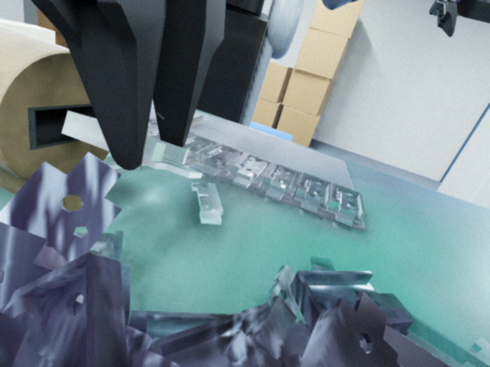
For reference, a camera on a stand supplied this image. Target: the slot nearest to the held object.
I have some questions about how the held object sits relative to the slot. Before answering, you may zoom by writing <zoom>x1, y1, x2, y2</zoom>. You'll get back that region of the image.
<zoom>0, 20, 250, 270</zoom>
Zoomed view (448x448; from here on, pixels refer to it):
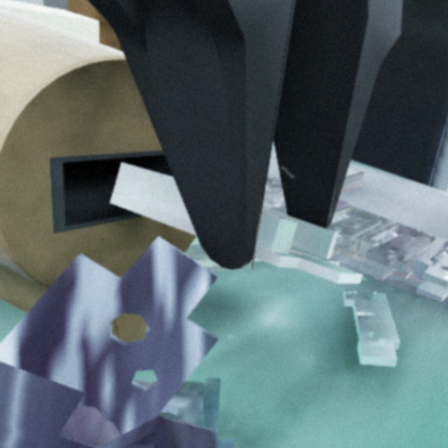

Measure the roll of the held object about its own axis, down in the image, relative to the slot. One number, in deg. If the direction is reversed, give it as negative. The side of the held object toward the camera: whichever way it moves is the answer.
-19

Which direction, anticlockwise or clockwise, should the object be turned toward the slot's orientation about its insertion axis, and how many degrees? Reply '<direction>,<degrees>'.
anticlockwise,19
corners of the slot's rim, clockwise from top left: (62, 162), (183, 153), (180, 204), (65, 226)

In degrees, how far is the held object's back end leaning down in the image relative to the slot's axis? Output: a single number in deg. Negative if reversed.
-3

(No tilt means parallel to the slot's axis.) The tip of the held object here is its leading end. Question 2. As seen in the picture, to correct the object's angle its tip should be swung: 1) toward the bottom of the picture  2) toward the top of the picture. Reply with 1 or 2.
2

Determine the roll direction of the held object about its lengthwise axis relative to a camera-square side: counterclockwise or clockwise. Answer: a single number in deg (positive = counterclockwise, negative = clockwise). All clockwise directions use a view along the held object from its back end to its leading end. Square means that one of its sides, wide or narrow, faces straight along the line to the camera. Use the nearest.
5
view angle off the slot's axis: 44 degrees
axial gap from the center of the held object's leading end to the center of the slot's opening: 6 mm
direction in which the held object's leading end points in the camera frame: [-0.92, -0.33, 0.22]
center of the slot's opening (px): (130, 186)
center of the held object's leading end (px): (159, 192)
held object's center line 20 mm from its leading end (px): (258, 228)
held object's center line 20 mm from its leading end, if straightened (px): (256, 233)
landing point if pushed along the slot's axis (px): (132, 181)

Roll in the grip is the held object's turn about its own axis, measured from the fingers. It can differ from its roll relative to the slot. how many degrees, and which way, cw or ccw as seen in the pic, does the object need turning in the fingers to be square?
20° ccw

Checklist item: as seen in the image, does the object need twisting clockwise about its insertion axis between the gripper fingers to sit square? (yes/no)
No
